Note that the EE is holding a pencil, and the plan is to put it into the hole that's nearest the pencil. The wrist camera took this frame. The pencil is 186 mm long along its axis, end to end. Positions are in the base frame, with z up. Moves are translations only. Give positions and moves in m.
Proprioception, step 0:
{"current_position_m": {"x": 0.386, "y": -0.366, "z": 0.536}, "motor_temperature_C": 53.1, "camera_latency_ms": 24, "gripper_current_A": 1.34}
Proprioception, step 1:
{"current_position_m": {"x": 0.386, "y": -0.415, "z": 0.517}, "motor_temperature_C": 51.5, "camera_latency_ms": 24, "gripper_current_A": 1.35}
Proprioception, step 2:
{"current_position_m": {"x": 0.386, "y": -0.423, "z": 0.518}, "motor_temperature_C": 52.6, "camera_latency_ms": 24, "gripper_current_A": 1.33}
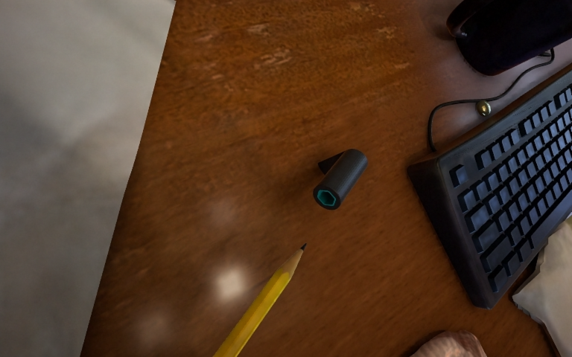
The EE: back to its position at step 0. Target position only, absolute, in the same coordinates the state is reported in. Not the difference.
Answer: {"x": 0.386, "y": -0.366, "z": 0.536}
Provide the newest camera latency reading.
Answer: 24 ms
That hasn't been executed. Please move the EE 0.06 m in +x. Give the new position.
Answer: {"x": 0.446, "y": -0.423, "z": 0.518}
